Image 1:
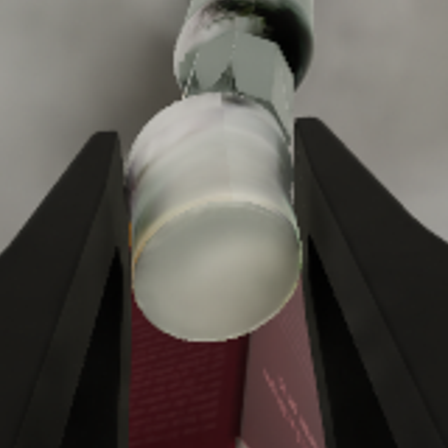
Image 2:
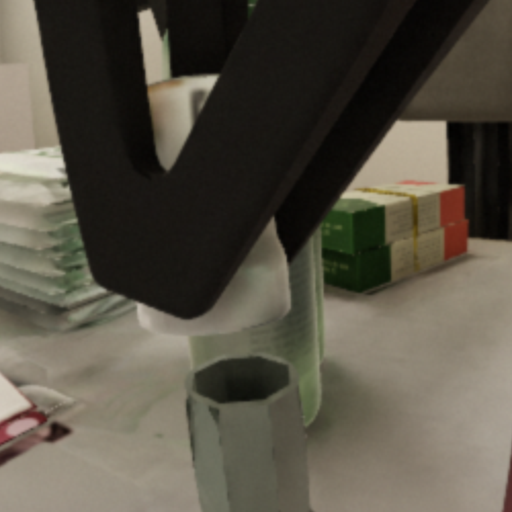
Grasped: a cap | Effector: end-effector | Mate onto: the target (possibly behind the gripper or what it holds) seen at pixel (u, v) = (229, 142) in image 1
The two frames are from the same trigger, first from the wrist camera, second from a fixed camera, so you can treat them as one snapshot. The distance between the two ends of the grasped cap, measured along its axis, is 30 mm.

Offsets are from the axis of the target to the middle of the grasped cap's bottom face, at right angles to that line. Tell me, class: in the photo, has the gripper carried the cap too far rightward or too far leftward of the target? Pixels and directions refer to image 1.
It has carried it too far leftward.
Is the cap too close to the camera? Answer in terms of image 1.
Yes.
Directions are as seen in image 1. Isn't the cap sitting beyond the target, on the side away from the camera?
No
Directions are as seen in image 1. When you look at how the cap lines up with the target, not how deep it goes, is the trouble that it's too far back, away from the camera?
No
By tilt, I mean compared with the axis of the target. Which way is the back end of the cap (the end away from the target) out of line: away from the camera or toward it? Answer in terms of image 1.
Toward it
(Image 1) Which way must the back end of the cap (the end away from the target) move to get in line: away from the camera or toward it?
Away from the camera
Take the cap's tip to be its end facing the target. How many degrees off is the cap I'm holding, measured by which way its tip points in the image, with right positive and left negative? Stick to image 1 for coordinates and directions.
-7°
